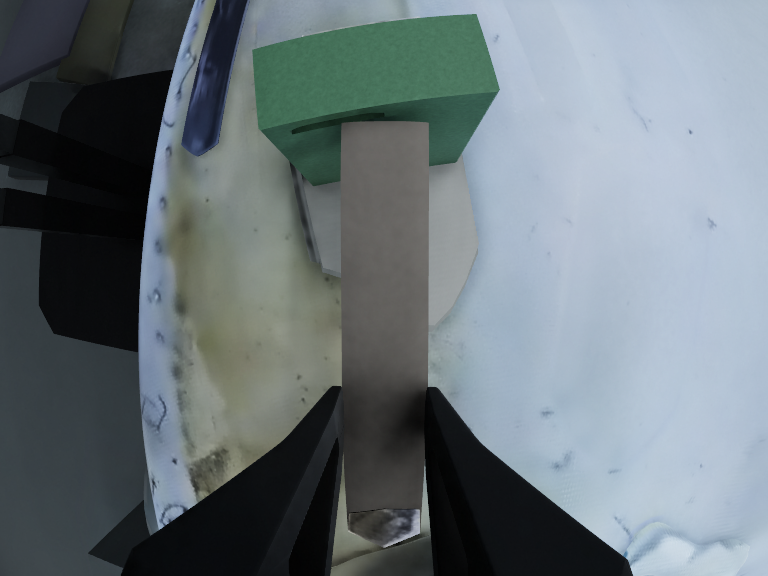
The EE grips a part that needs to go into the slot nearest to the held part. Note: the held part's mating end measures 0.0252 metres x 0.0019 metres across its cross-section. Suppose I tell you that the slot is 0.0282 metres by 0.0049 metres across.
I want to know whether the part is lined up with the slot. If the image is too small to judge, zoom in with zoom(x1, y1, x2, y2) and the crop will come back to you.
zoom(140, 80, 550, 490)
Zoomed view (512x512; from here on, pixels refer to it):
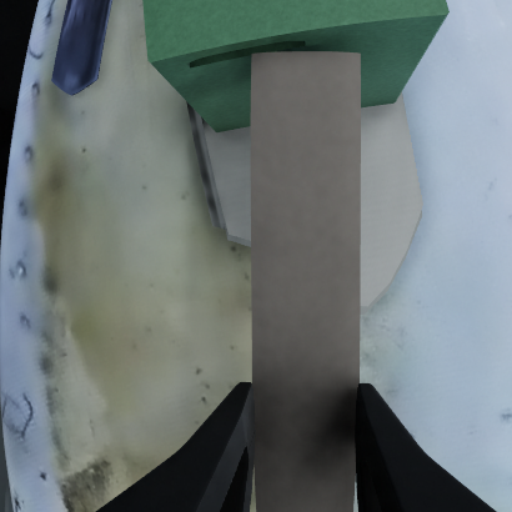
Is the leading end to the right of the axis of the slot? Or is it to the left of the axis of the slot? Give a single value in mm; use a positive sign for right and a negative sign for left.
13.8
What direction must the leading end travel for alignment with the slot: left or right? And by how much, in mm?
left, 13.8 mm
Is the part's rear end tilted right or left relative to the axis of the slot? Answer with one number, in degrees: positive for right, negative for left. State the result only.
-10
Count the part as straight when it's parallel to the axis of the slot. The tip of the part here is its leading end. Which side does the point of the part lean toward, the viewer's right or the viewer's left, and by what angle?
The viewer's right, 10°
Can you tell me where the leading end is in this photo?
[306, 52]
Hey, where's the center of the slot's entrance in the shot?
[245, 52]
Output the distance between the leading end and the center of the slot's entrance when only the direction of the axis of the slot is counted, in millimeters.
2.9 mm
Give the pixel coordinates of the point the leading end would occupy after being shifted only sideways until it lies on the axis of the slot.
[247, 63]
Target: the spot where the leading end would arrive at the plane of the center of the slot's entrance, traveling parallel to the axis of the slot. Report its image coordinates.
[303, 41]
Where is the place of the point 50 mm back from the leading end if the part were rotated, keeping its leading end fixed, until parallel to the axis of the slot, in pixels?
[343, 266]
